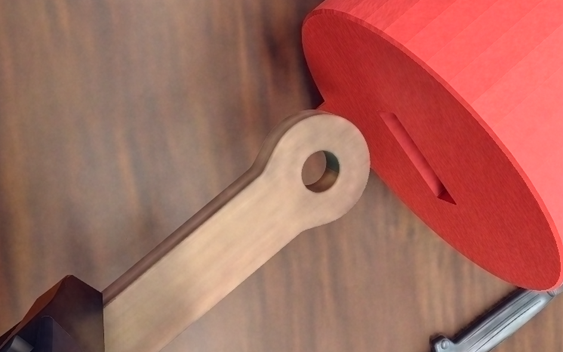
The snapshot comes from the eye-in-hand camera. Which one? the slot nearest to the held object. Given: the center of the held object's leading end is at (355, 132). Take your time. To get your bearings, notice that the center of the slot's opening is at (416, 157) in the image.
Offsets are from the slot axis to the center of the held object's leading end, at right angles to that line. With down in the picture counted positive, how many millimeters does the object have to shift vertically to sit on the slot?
13.3 mm

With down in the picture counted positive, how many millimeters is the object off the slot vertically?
-13.3 mm

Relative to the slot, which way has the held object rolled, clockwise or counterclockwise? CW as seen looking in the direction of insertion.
clockwise

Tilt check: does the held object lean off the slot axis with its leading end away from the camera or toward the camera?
away

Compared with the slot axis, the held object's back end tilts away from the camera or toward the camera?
toward
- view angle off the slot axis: 73°
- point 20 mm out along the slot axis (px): (351, 215)
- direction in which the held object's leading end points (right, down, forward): [0.76, -0.63, 0.18]
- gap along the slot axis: 6.8 mm
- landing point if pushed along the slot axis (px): (377, 113)
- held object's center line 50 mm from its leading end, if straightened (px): (185, 279)
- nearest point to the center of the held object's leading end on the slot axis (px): (394, 177)
